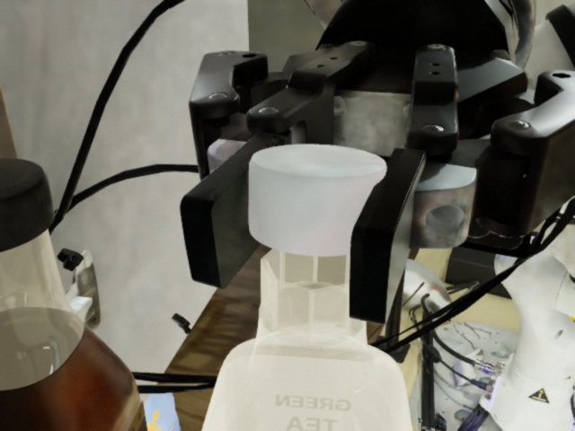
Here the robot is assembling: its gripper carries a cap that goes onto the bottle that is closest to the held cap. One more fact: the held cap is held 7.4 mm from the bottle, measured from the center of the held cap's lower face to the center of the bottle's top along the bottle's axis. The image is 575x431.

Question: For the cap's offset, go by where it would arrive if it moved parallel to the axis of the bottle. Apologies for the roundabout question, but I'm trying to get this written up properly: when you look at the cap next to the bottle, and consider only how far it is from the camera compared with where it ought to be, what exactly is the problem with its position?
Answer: It's too far from the camera
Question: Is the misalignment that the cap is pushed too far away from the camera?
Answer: Yes
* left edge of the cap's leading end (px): (249, 225)
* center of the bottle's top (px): (314, 262)
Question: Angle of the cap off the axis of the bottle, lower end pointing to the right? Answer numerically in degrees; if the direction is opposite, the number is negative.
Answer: -1
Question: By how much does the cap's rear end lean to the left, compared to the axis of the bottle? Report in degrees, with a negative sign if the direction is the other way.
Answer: -1
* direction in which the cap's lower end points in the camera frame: [-0.03, 0.94, 0.34]
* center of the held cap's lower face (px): (314, 229)
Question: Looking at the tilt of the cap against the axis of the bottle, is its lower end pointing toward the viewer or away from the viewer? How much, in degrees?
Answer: toward, 7°
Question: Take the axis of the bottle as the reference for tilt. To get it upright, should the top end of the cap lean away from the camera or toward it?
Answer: toward
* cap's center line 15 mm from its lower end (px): (318, 165)
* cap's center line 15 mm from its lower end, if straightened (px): (317, 168)
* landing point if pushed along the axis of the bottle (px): (314, 257)
